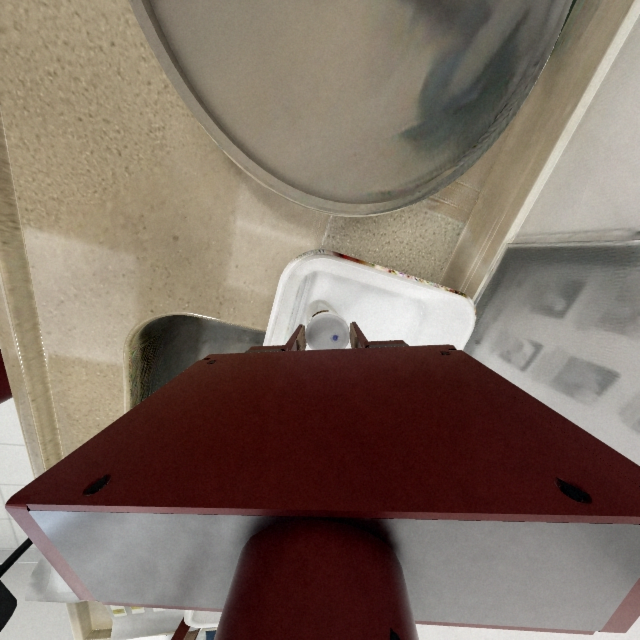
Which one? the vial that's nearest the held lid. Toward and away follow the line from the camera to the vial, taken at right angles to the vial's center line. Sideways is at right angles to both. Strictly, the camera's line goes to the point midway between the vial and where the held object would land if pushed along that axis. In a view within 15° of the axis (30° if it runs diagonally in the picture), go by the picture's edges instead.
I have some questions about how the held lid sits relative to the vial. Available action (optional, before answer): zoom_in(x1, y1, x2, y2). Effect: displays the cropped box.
zoom_in(270, 270, 370, 370)
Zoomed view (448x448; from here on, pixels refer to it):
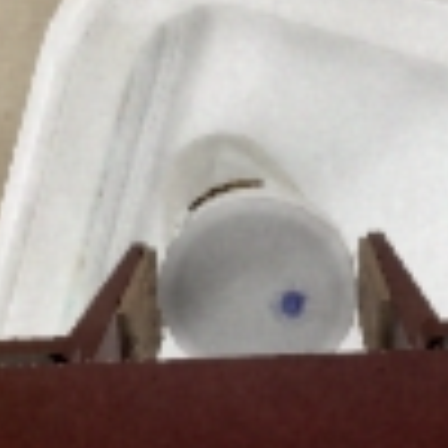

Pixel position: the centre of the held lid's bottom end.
(258, 281)

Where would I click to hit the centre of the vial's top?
(246, 253)

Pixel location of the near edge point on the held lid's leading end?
(225, 192)

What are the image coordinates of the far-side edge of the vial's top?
(273, 321)

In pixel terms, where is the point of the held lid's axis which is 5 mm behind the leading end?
(257, 289)

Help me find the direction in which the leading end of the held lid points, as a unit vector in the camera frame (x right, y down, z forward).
[0.06, -0.25, 0.97]

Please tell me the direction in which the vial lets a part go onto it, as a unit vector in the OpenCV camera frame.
[-0.12, -0.33, 0.94]

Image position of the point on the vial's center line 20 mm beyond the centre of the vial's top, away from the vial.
(259, 286)

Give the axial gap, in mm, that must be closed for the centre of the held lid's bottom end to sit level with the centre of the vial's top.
Unclear from this far: probably 6 to 27 mm. A closer look would help.

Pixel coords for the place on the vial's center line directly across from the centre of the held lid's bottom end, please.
(257, 282)

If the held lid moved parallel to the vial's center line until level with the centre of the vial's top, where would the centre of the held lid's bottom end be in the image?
(247, 253)

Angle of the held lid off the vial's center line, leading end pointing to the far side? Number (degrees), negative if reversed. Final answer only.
9

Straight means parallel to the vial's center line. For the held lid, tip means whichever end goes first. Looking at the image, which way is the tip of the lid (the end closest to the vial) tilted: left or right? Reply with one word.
right
